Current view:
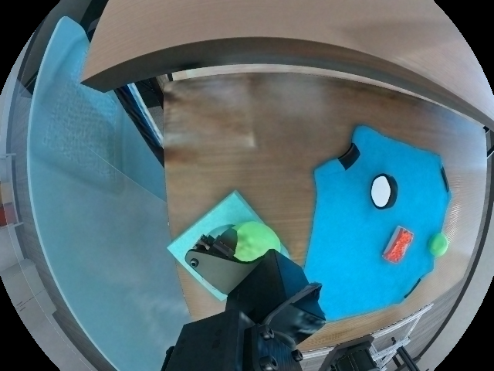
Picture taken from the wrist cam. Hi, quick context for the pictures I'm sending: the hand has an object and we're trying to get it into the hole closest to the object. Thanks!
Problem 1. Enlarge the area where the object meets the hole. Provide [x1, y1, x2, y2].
[190, 170, 360, 340]
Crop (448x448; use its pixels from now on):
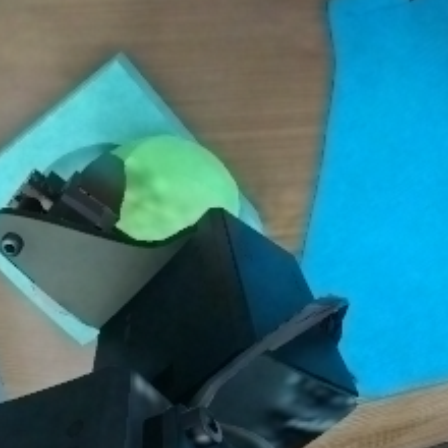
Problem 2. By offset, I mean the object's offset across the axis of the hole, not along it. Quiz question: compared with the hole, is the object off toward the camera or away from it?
Toward it
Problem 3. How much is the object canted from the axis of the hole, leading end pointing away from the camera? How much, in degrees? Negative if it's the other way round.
+1
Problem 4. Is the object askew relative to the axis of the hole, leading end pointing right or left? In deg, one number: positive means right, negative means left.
0
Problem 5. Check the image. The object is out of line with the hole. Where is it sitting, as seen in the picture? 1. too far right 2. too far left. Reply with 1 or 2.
1
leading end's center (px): [158, 209]
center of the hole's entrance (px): [107, 219]
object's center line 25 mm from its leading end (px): [158, 239]
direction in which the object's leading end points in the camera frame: [0.02, -0.10, 0.99]
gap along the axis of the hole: 3 mm
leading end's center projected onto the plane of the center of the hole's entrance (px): [159, 206]
